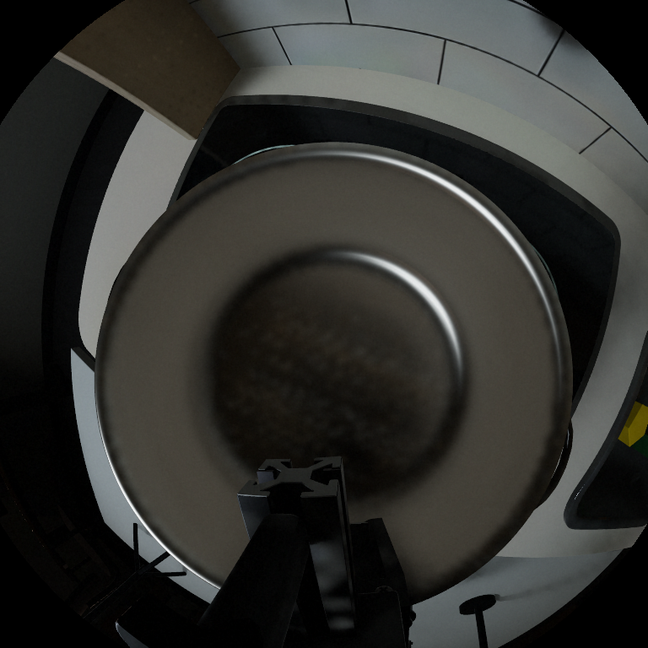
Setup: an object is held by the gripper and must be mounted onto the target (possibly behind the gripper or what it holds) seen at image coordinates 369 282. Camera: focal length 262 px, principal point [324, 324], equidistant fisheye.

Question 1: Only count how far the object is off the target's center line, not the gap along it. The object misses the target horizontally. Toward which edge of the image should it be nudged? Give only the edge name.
right
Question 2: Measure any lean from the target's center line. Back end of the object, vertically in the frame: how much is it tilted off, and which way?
16°, up
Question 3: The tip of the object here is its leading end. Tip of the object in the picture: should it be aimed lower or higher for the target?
higher
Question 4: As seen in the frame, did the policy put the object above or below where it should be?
Below
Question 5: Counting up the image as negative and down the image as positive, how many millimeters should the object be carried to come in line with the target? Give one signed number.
-38.6 mm
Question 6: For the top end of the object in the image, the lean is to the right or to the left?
right
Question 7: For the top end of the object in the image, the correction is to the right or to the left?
left
